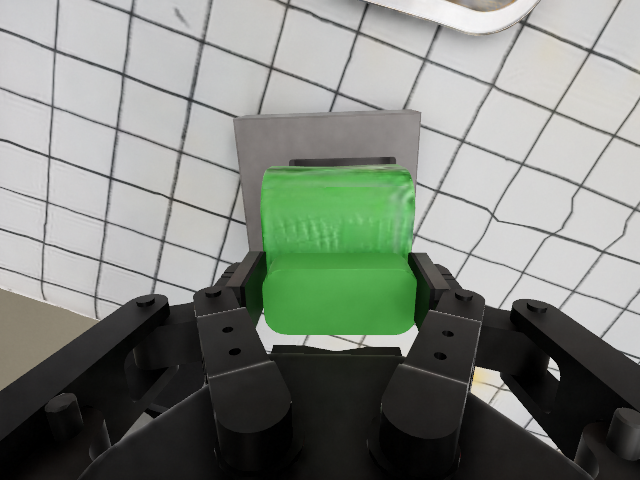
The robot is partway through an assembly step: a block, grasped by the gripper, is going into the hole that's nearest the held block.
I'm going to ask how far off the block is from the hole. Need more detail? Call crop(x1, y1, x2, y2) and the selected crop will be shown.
crop(210, 0, 510, 300)
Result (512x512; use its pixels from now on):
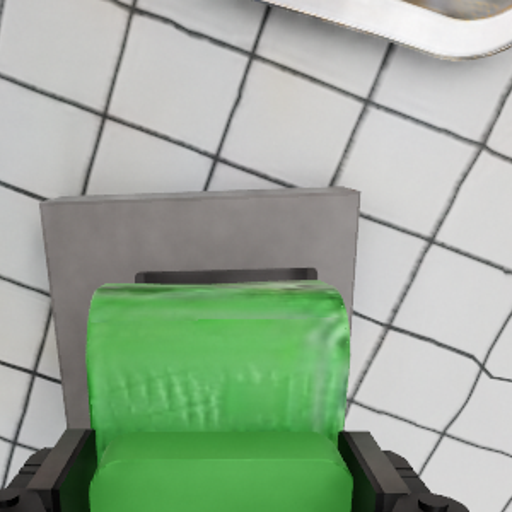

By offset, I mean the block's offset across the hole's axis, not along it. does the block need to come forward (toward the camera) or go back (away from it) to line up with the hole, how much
back, 8.1 mm

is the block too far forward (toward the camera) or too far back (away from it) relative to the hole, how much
too far forward, 8.1 mm

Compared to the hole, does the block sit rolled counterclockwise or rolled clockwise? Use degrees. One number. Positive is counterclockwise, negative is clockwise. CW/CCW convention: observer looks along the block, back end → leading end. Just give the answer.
-1

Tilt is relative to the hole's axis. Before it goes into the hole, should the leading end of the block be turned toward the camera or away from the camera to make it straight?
toward

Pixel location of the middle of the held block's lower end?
[212, 387]

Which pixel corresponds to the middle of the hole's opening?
[226, 357]

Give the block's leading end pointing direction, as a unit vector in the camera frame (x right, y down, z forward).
[0.03, -0.30, 0.95]

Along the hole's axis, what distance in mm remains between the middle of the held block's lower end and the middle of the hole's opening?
54.7 mm

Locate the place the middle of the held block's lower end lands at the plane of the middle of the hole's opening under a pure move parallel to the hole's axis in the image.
[213, 337]

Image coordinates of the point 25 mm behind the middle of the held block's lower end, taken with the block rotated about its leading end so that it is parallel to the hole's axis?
[211, 420]
